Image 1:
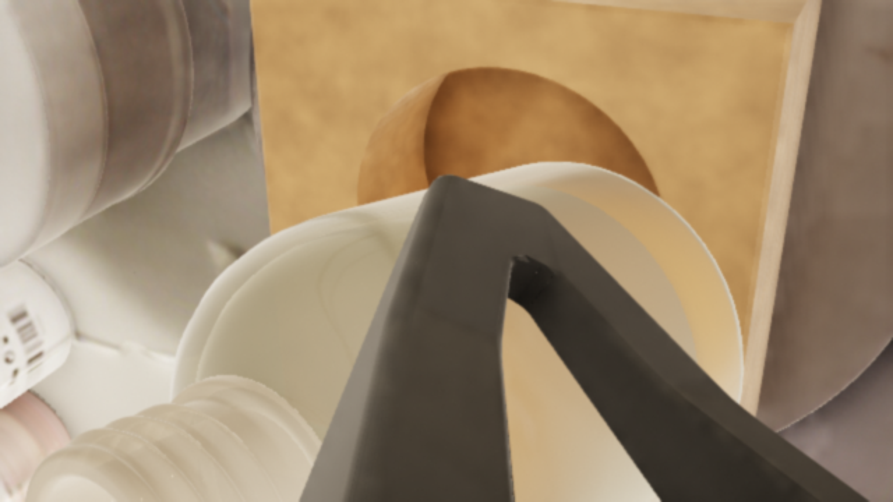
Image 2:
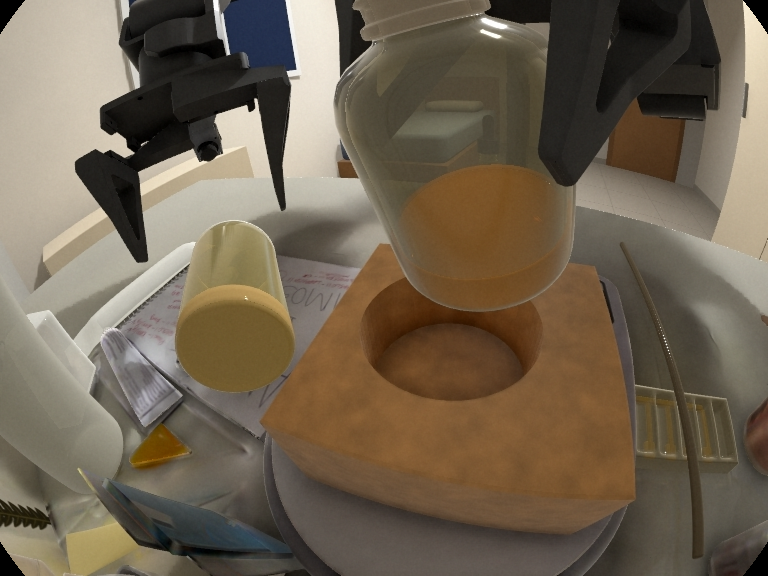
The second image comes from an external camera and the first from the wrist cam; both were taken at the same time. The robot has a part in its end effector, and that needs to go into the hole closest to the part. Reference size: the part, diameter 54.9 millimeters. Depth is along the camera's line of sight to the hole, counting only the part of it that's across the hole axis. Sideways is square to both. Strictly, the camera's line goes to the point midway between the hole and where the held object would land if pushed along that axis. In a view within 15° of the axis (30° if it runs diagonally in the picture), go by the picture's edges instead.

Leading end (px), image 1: (581, 334)
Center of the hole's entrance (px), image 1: (503, 228)
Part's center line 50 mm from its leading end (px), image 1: (364, 446)
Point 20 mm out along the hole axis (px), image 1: (456, 279)
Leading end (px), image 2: (485, 244)
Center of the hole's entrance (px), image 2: (452, 321)
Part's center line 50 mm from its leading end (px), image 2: (448, 88)
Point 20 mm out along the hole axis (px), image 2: (453, 265)
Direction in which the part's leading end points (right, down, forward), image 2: [0.35, 0.63, 0.69]
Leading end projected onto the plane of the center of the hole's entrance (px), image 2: (482, 286)
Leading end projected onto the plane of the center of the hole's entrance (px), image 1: (610, 288)
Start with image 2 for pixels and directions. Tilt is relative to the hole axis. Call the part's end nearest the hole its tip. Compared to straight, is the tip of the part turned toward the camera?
No
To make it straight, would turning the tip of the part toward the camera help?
Yes
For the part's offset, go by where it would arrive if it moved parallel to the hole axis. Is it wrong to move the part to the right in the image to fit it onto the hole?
Yes
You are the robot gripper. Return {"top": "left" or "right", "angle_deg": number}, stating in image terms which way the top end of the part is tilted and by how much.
{"top": "left", "angle_deg": 11}
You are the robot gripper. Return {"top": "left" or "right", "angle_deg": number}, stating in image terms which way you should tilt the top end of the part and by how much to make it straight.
{"top": "right", "angle_deg": 11}
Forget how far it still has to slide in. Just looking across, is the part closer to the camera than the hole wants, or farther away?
farther away
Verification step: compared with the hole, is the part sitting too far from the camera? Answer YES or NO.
YES
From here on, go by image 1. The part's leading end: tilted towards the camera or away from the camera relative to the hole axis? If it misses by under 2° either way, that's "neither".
neither
